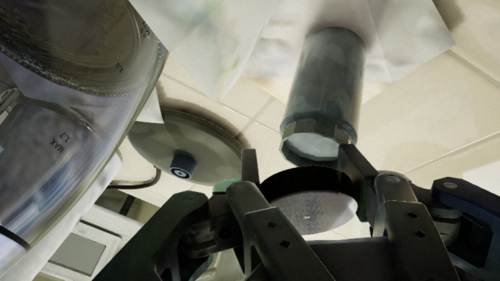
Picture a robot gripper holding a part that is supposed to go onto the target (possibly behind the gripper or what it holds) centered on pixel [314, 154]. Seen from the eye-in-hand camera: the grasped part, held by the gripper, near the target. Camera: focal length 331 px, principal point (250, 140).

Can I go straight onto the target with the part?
No. Tilt the part's rear end 18 degrees left and 4 degrees away from the camera, pivoting on its leading end. Shift the part 2 mm right and 11 mm away from the camera. Then push it straight on.
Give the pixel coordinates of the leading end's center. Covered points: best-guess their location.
(303, 191)
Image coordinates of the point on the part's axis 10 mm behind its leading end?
(306, 211)
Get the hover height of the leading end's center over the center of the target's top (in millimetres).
28
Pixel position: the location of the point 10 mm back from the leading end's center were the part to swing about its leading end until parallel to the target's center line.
(299, 211)
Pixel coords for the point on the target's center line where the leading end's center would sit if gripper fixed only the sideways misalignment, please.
(304, 202)
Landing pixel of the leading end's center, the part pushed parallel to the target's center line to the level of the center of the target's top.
(313, 142)
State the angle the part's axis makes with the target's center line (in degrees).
18
